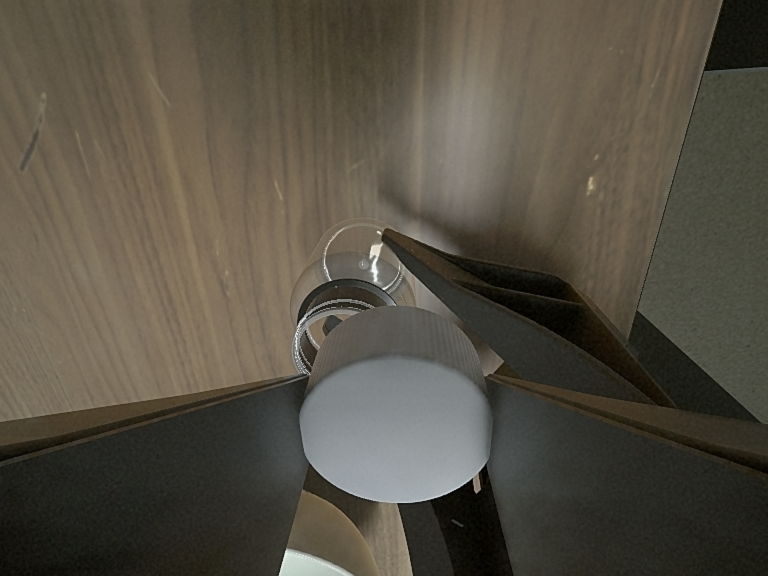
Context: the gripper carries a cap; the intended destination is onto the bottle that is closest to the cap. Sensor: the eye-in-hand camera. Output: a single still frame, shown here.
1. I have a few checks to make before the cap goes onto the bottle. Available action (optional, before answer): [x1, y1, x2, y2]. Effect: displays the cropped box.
[150, 100, 580, 530]
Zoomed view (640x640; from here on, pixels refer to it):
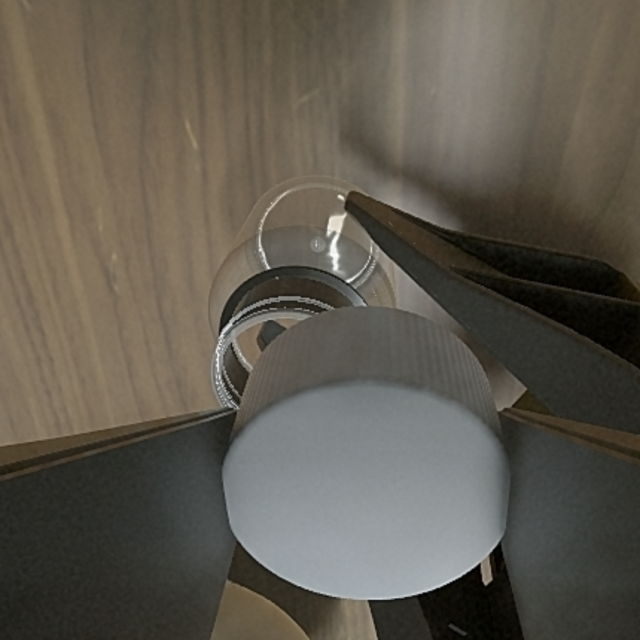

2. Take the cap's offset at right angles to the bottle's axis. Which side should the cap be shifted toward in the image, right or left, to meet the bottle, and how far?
Left, 15.0 mm

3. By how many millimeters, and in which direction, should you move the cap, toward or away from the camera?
16.5 mm away from the camera

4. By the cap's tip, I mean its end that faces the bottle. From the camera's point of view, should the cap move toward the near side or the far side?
Toward the far side.
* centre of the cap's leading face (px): (372, 414)
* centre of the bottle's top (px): (289, 381)
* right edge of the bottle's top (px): (369, 390)
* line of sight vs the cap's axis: 38 degrees
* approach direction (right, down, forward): [0.03, -0.43, 0.90]
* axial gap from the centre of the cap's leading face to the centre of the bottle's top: 29.1 mm
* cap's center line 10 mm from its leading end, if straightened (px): (373, 460)
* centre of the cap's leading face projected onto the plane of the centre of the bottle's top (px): (371, 319)
